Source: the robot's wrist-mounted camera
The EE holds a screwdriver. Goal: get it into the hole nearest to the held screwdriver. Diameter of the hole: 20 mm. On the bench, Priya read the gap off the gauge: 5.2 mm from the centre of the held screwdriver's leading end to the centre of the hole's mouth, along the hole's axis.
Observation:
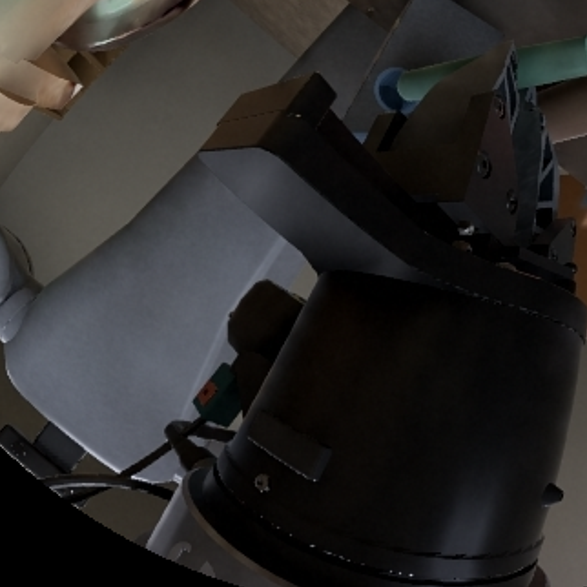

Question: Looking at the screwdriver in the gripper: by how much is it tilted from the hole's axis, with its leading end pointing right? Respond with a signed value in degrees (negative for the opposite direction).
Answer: -30
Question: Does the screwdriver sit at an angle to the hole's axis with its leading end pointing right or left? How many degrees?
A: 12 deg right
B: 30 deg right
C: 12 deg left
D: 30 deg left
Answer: D
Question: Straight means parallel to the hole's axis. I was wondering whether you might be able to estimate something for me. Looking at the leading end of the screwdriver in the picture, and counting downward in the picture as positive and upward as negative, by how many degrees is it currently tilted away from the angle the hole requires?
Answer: -4°
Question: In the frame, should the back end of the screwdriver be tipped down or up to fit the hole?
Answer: up
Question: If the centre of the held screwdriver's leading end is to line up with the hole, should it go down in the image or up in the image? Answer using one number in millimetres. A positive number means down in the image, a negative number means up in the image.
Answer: 0
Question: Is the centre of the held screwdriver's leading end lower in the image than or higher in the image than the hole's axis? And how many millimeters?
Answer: 0 mm
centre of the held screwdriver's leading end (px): (402, 87)
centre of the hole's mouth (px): (398, 90)
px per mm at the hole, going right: 2.0
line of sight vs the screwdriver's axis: 48 deg
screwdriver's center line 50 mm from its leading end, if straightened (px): (444, 50)
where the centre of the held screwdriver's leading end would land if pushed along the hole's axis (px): (399, 89)
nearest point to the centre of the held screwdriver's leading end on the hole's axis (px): (401, 87)
